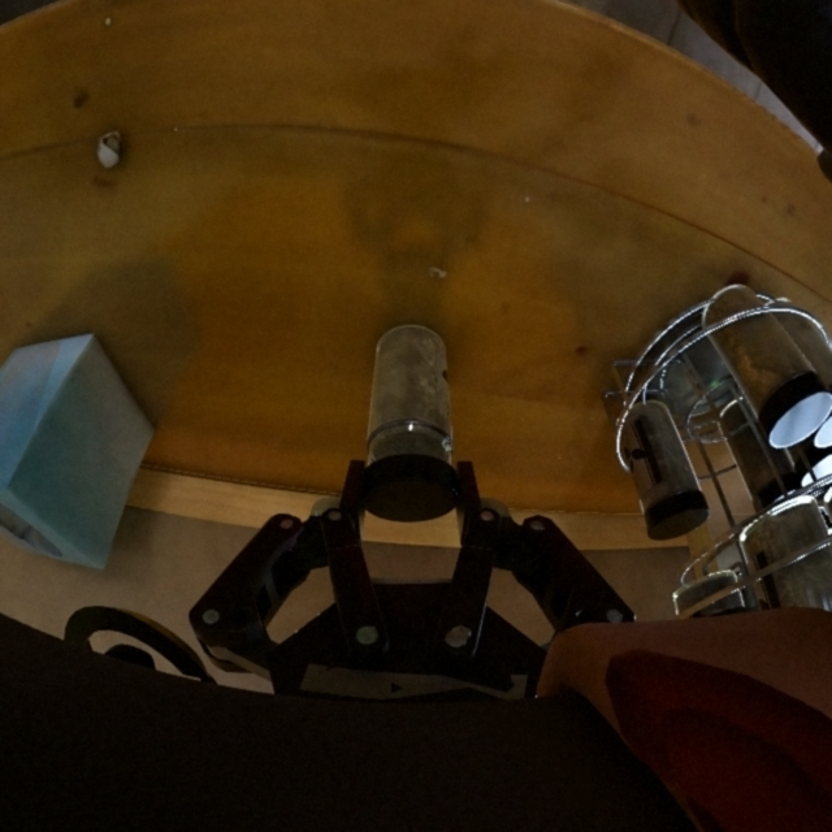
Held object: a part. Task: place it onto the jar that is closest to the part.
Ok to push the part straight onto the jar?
Not yet. Swing the part's tail end 4° towards the camera, pivoting on its leading end. Shift the part 2 mm away from the camera. Then guide it straight on.

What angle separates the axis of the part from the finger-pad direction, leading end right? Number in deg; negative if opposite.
-1

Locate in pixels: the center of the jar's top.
(409, 468)

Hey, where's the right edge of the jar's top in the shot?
(451, 469)

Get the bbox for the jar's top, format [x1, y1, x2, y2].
[367, 443, 451, 490]

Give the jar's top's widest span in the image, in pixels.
84 px

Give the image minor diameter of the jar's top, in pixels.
47 px

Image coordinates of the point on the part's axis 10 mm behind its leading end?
(409, 498)

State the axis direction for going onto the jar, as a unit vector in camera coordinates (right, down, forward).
[0.00, -0.75, 0.66]

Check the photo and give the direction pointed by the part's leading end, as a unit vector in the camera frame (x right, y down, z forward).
[-0.02, -0.79, 0.61]

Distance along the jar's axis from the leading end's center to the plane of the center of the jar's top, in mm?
8 mm

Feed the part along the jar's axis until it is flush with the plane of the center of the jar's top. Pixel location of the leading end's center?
(409, 465)

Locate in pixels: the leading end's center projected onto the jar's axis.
(409, 482)

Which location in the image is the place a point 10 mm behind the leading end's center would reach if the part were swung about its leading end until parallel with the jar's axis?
(409, 497)
